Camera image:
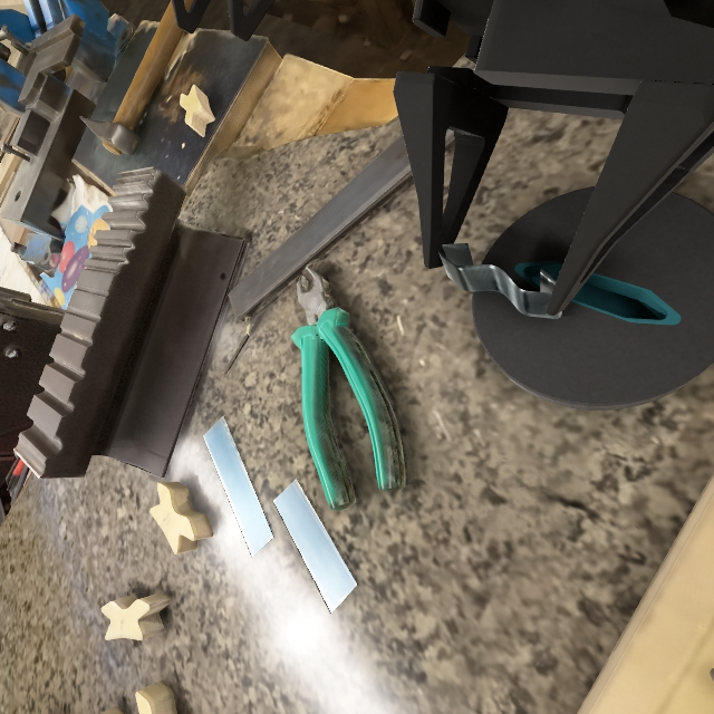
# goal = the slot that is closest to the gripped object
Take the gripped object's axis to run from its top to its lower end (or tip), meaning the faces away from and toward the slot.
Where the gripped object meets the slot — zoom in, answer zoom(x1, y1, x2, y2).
zoom(314, 110, 714, 510)
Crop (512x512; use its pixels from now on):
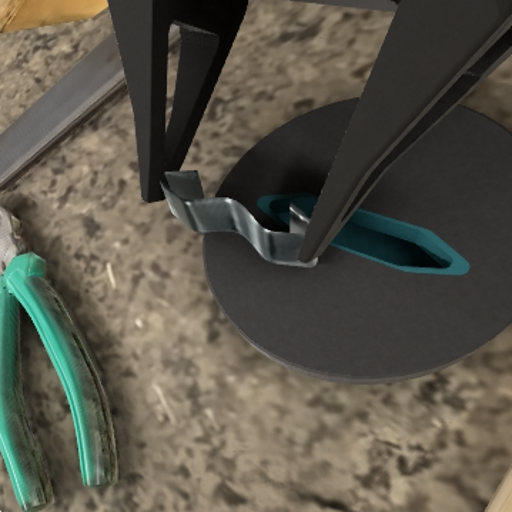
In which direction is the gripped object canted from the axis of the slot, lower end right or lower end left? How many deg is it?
6.6° left
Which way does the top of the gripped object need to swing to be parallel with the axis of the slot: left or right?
left
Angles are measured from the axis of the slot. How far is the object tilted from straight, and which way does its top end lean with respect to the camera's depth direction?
5.4 degrees, top end away from the camera
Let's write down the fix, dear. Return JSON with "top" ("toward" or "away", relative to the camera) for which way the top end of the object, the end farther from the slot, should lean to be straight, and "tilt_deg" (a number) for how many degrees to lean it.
{"top": "toward", "tilt_deg": 5.4}
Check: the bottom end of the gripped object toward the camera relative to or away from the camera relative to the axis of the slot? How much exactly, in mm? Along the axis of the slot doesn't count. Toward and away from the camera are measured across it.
9.8 mm away
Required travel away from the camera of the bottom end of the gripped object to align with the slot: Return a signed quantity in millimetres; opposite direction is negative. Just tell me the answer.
-9.8
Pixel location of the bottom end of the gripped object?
(238, 232)
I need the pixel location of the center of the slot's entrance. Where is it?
(352, 229)
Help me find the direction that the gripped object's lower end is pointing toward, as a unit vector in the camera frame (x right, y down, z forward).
[0.40, 0.34, 0.85]
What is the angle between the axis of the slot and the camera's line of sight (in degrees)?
21.7
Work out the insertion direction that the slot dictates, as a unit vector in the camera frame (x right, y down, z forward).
[0.50, 0.23, 0.84]
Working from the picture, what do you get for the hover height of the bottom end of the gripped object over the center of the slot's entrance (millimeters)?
4.1
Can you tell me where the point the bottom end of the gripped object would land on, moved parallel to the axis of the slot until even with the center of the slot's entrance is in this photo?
(240, 235)
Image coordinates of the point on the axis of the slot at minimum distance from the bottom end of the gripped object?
(352, 225)
